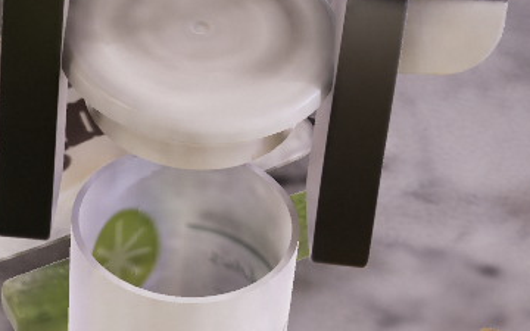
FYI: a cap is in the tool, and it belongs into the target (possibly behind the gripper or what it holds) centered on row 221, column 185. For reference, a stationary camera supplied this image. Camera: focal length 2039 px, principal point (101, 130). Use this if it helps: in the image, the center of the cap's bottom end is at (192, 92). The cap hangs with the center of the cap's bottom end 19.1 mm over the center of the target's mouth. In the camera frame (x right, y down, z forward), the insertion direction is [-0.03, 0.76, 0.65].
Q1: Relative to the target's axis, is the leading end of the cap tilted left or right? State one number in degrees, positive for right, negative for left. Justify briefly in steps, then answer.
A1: Leading end at (192, 92)
10 mm back along its center line: (199, 32)
If it were straight, that would be at (197, 28)
The difference has a component of 2.4 px right
At about 8.2 px/mm, that's 2.4 / 8.2 = 0.3 mm
Its top leans asin(0.3 / 10) = 2° that way, so its leading end points left
=> -2
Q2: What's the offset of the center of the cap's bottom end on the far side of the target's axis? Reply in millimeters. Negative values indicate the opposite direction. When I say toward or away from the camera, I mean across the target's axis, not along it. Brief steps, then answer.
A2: Leading end at (192, 92), target at (185, 221)
Gap along the axis ≈ 19.1 mm
Pushed straight in, it lands at (184, 203)
Its miss has a component of 17.7 px away from the camera
Scale that way ≈ 5.2 px/mm
Offset = 17.7 / 5.2 = 3.4 mm
=> +3.4
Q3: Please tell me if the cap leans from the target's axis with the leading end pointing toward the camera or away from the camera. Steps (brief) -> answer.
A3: If it were straight, the cap would be seen about 51° from end-on
It's seen about 47° from end-on
Its top leans 51 - 47 = 4° toward the camera, so its leading end points away from the camera
=> away
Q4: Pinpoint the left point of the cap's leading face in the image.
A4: (83, 81)
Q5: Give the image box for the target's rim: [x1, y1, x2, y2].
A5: [79, 152, 291, 296]
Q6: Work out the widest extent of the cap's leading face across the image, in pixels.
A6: 218 px
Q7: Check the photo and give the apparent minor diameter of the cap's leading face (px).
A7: 148 px
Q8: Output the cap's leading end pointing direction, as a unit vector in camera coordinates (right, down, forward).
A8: [-0.05, 0.71, 0.70]
